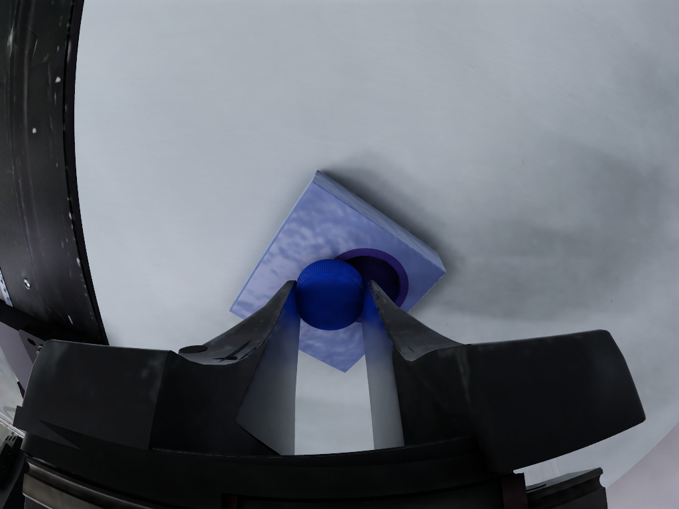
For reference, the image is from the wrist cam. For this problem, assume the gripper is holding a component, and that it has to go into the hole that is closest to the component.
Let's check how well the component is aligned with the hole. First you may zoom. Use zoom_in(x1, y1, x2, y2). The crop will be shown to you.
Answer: zoom_in(260, 180, 470, 390)
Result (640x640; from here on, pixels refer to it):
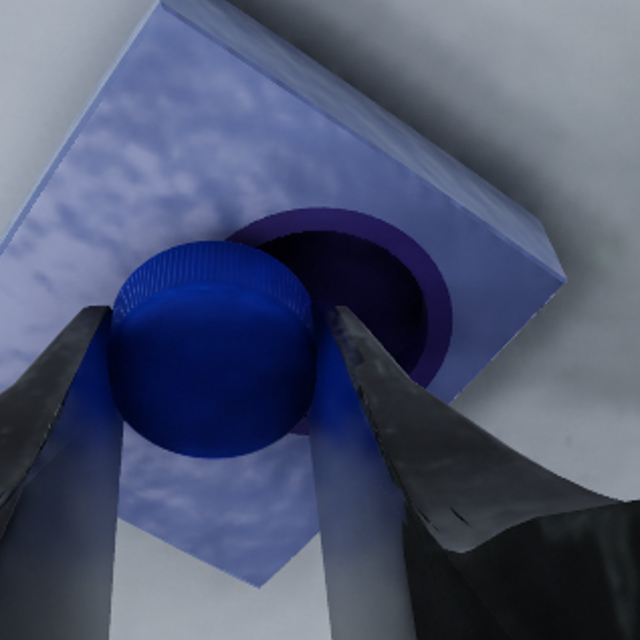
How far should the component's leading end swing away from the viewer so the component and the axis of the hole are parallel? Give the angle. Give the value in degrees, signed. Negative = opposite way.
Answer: 0
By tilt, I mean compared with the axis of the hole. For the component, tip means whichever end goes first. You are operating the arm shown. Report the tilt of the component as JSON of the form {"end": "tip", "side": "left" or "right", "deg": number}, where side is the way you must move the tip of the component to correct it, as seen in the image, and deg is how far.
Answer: {"end": "tip", "side": "right", "deg": 3}
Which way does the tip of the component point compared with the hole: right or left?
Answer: Left
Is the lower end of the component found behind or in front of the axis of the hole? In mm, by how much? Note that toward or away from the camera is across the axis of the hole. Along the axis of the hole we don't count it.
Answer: In front, 0.4 mm
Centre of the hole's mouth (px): (318, 329)
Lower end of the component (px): (213, 331)
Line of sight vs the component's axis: 33°
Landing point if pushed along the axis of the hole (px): (214, 323)
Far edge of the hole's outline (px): (311, 417)
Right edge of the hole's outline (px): (427, 333)
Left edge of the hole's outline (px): (207, 325)
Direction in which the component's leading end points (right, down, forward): [-0.01, -0.45, 0.89]
